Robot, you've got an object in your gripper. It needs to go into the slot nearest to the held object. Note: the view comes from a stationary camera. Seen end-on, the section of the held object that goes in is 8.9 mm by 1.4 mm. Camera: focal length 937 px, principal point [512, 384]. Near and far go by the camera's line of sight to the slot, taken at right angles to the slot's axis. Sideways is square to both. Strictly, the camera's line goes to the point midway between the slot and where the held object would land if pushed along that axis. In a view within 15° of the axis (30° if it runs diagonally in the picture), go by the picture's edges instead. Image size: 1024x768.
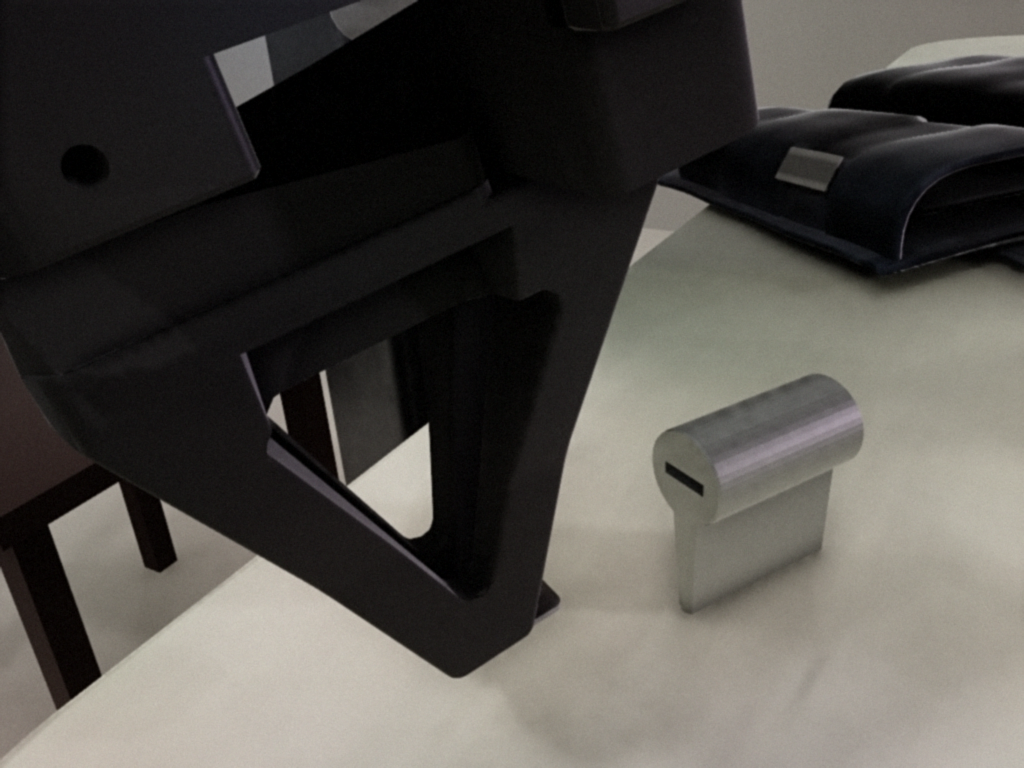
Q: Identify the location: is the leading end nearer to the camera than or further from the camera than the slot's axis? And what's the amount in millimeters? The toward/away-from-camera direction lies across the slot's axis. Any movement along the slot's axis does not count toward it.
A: Further, 6 mm

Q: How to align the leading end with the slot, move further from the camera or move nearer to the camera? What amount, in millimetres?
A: Nearer, 6 mm

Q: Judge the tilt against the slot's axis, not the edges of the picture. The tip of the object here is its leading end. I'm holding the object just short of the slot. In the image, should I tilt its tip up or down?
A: Down

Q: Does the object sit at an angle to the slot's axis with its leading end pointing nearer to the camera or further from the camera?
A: Nearer

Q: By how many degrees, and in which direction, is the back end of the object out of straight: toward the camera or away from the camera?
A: 4.6°, away from the camera

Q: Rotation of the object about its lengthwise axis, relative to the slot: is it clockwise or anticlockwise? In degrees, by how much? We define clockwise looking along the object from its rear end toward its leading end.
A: Clockwise, 12.6 degrees

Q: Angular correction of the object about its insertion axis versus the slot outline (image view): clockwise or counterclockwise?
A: counterclockwise

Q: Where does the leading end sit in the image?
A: [548, 586]

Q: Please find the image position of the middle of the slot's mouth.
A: [683, 478]

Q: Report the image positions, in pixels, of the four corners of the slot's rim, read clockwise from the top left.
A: [665, 460], [703, 485], [703, 497], [665, 472]

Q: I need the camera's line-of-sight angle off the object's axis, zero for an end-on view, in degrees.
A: 71.8 degrees

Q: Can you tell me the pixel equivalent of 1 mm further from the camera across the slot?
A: 3.2

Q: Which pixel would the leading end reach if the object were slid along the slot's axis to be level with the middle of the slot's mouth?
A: [685, 525]
